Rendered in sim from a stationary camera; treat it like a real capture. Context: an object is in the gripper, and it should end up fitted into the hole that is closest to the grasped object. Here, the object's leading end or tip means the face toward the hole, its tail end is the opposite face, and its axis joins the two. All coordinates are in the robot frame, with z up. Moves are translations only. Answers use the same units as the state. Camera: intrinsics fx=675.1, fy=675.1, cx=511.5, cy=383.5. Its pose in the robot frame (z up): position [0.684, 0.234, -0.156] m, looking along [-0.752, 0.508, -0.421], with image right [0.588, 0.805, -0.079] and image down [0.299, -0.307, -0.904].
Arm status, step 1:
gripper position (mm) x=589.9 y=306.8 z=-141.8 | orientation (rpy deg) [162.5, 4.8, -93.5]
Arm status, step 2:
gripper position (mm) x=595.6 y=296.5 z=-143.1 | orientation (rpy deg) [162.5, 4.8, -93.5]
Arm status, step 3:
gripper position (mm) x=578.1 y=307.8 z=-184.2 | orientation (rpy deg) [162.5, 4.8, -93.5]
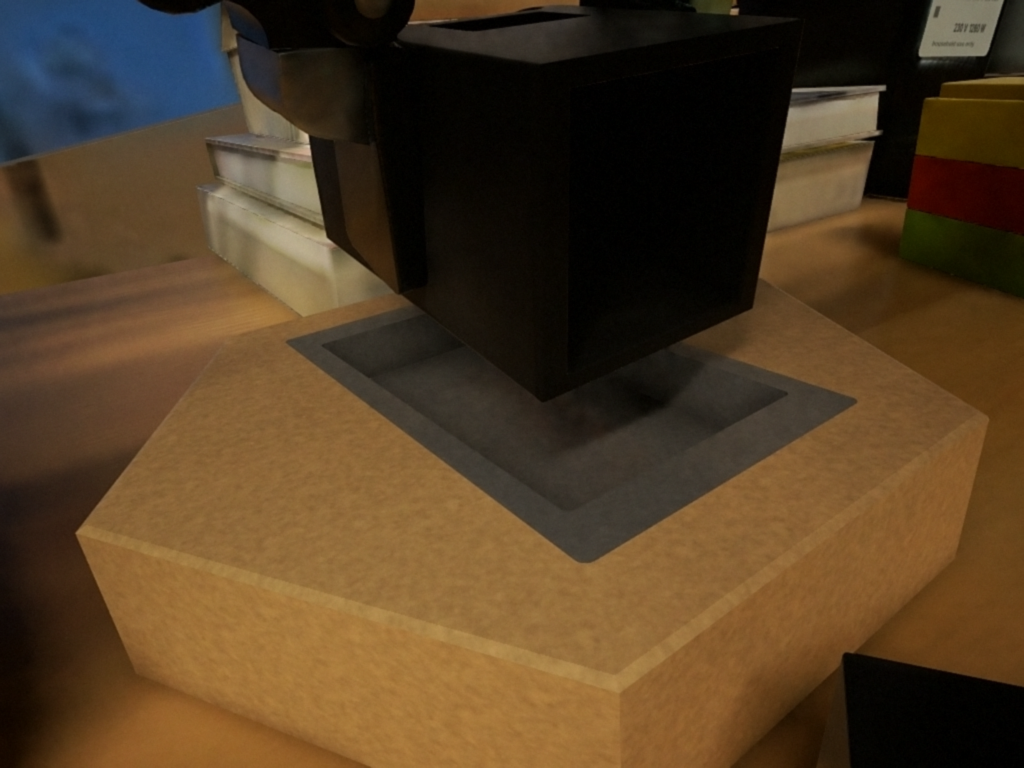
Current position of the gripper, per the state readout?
x=578.1 y=307.8 z=-184.2

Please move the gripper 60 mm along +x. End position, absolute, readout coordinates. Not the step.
x=638.1 y=307.8 z=-184.2

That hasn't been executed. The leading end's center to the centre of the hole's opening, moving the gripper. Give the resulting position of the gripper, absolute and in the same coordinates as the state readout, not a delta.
x=585.1 y=303.5 z=-201.3

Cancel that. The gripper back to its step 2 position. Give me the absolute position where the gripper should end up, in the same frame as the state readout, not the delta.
x=595.6 y=296.5 z=-143.1
